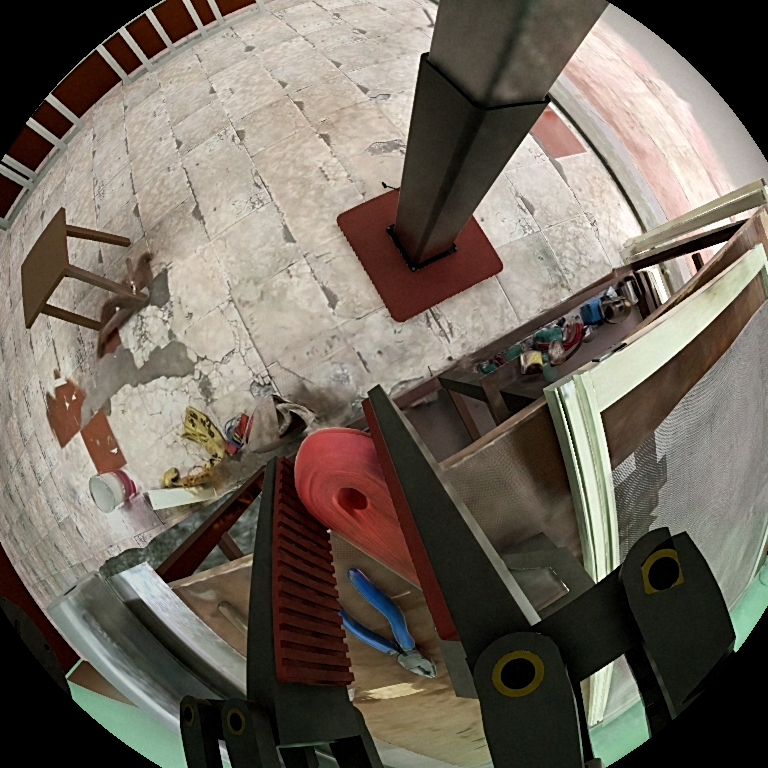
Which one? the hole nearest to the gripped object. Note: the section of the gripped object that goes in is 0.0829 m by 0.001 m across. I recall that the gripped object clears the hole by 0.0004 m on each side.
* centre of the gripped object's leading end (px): (519, 621)
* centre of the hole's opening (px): (519, 622)
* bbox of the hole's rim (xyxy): [468, 592, 567, 647]
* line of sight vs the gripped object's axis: 19 degrees
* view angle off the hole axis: 17 degrees
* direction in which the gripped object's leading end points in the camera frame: [0.57, 0.74, 0.36]
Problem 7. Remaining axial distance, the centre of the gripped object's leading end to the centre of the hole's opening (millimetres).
Hard to tell at this size: about 0 to 10 mm. A closer look would help.
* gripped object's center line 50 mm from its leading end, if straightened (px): (507, 602)
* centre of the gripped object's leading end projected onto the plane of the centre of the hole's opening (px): (520, 623)
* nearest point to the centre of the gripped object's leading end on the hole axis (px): (518, 620)
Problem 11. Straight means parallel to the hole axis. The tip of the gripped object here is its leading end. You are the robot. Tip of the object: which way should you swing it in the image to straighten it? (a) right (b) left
b
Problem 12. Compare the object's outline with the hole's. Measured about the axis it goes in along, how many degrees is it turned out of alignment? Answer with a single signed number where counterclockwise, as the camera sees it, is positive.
-2 degrees
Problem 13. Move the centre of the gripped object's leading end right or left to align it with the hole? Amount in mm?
0 mm
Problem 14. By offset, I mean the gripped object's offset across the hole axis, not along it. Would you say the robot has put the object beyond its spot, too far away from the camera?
No
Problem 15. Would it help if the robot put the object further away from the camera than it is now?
Yes
